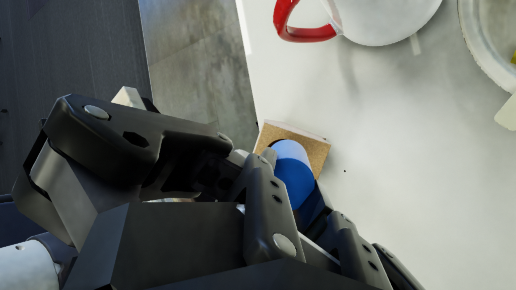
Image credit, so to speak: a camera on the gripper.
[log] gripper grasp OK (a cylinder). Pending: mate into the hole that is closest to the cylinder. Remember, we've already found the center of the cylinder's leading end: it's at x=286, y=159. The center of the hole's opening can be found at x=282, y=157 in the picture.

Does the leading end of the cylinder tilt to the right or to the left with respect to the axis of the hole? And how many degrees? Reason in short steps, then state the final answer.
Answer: Leading end at x=286, y=159
50 mm back along its center line: x=287, y=180
If it were straight, that would be at x=294, y=179
The difference has a component of 7.6 px to the left
At about 1.79 px/mm, that's 7.6 / 1.79 = 4.2 mm
Its rear end leans asin(4.2 / 50) = 5° that way, so its leading end points to the right
Answer: 5 deg right
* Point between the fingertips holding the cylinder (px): x=284, y=181
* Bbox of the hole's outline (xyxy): [263, 138, 302, 176]
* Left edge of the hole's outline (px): x=263, y=157
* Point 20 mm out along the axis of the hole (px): x=285, y=164
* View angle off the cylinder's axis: 14 deg
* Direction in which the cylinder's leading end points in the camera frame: [0.10, -0.19, 0.98]
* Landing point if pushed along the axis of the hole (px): x=285, y=154
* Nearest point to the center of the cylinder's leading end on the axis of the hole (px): x=284, y=162
